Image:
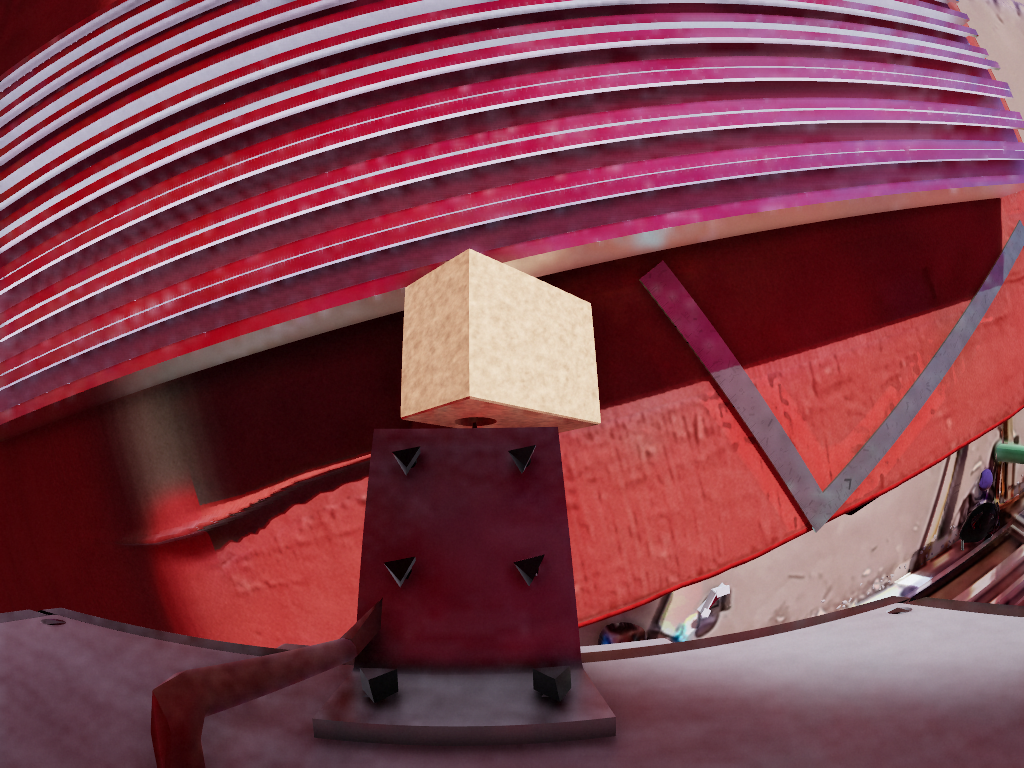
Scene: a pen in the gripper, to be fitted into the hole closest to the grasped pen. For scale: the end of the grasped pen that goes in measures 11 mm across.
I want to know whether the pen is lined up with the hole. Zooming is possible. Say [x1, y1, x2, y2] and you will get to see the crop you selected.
[420, 360, 520, 460]
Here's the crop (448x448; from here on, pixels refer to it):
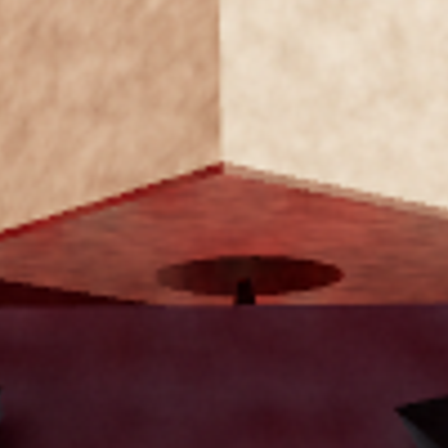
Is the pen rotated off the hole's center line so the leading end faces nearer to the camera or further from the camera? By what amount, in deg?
12° further
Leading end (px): [244, 276]
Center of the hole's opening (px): [247, 277]
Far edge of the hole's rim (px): [247, 296]
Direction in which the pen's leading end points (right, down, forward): [-0.04, -0.88, 0.47]
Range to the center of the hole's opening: 18.7 cm
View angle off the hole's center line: 78°
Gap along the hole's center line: 1.2 mm
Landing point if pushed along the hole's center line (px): [244, 260]
